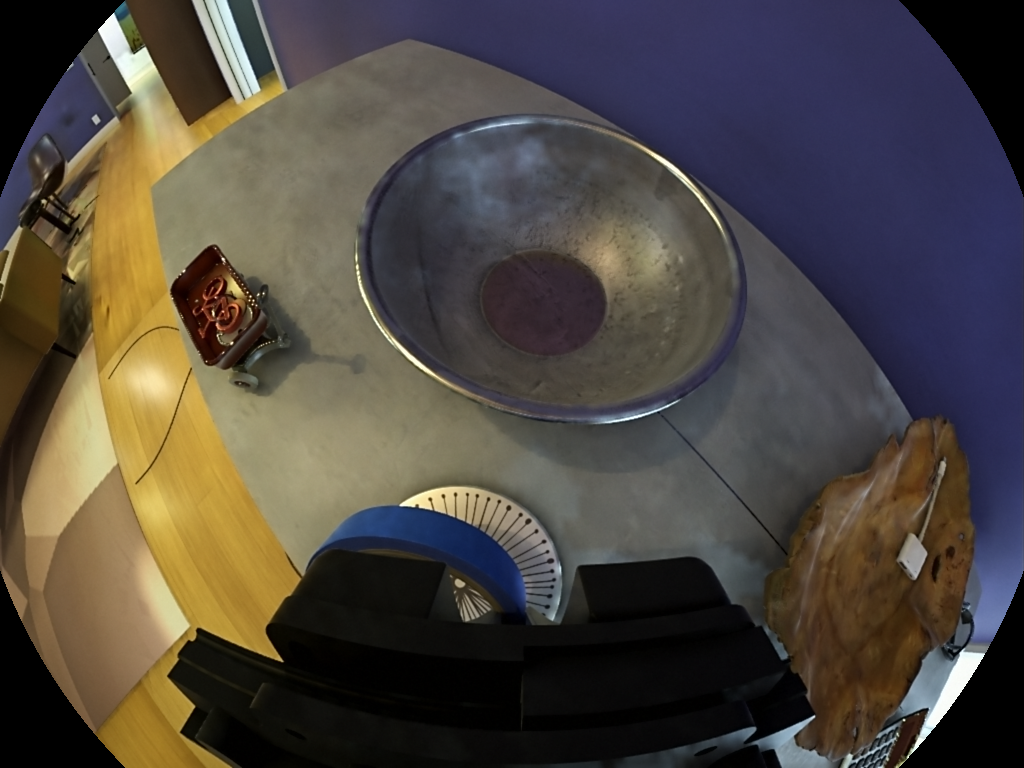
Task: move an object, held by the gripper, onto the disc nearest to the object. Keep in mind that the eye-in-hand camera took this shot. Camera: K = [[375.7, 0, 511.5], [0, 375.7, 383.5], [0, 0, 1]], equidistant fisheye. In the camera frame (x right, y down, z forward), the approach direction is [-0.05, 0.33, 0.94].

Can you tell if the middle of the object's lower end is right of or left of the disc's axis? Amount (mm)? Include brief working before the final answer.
Leading end at (419, 595), disc at (460, 583)
Gap along the axis ≈ 25.0 mm
Pushed straight on, it lands at (429, 585)
Its miss has a component of 31.2 px left
Scale that way ≈ 1.94 px/mm
Offset = 31.2 / 1.94 = 16.1 mm
So: Left, 16.1 mm
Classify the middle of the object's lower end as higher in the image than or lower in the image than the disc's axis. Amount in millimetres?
Lower, 2.4 mm
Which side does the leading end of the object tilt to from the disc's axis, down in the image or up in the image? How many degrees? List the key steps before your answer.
Leading end at (419, 595)
10 mm back along its center line: (414, 610)
If it were straight, that would be at (415, 600)
The difference has a component of 10.1 px down in the image
At about 2.15 px/mm, that's 10.1 / 2.15 = 4.7 mm
Its rear end leans asin(4.7 / 10) = 28° that way, so its leading end points up in the image
So: Up, 28 degrees
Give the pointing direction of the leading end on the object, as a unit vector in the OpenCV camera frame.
[0.02, -0.15, 0.99]
